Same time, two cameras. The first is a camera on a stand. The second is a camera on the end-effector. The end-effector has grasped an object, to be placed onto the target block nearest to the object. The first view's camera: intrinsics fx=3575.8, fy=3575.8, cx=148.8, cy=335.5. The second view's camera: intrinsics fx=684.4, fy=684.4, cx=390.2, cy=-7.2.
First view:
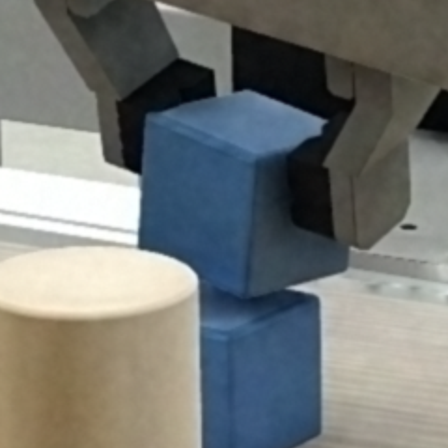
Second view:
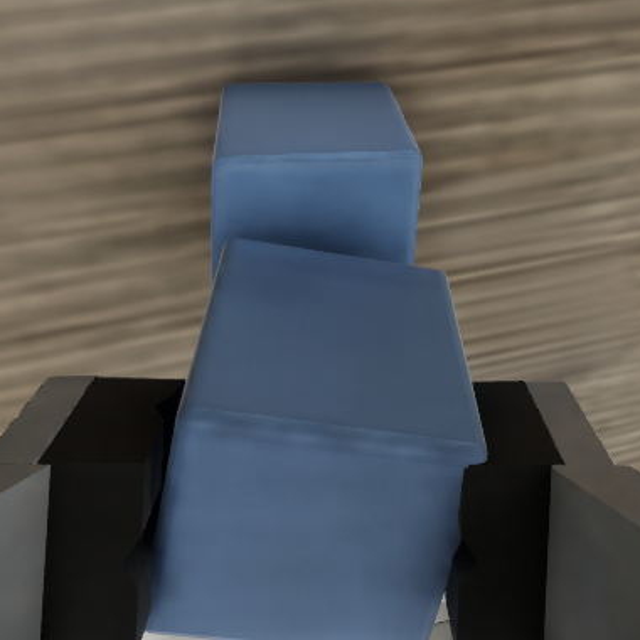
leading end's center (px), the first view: (241, 262)
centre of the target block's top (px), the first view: (213, 300)
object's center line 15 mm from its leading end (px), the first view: (249, 186)
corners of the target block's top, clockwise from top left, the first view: (103, 307), (198, 267), (322, 292), (229, 334)
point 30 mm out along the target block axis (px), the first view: (210, 142)
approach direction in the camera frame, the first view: [0.02, 0.95, 0.32]
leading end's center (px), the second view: (318, 337)
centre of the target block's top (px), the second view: (316, 255)
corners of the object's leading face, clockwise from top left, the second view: (224, 231), (448, 265), (402, 431), (193, 405)
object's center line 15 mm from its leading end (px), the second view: (312, 437)
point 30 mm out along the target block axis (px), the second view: (340, 449)
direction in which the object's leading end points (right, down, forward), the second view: [-0.05, -0.27, 0.96]
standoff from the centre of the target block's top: 5 mm
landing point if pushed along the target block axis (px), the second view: (316, 312)
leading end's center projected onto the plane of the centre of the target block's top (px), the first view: (242, 287)
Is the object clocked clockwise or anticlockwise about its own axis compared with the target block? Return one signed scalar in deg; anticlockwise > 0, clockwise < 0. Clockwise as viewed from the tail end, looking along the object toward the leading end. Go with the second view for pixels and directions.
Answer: -9
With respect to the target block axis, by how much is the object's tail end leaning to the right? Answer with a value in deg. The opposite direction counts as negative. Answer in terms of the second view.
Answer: -7
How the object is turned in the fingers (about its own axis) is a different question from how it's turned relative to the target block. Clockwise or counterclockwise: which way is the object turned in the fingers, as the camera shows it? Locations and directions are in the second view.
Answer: clockwise
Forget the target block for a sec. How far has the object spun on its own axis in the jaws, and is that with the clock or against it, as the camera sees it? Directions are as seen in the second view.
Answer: 9 degrees with the clock
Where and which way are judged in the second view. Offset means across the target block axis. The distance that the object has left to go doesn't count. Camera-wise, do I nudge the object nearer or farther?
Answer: nearer
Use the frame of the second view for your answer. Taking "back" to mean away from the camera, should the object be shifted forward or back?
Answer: forward
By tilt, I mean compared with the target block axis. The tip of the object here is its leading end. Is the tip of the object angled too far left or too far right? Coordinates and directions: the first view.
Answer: Too far left
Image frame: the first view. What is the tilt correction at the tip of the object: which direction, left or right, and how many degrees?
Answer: Right, 6°
